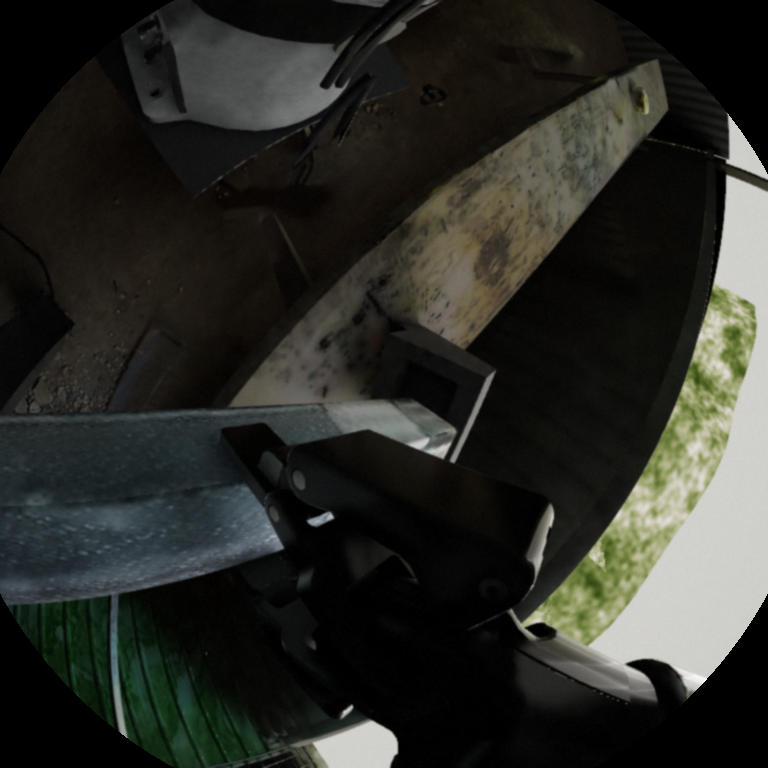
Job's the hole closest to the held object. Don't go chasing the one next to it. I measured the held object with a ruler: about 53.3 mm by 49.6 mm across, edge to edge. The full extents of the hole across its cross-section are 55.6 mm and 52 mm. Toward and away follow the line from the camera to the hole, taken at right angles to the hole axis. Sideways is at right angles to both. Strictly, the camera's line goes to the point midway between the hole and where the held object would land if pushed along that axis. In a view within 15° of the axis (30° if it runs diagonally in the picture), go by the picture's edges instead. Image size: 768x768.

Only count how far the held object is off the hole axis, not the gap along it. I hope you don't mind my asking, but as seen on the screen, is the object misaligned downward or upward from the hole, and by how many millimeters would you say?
Downward, 26.8 mm

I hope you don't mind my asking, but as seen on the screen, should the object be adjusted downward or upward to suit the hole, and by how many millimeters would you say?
Upward, 26.8 mm

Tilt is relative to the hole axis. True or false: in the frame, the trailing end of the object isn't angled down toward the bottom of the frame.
True
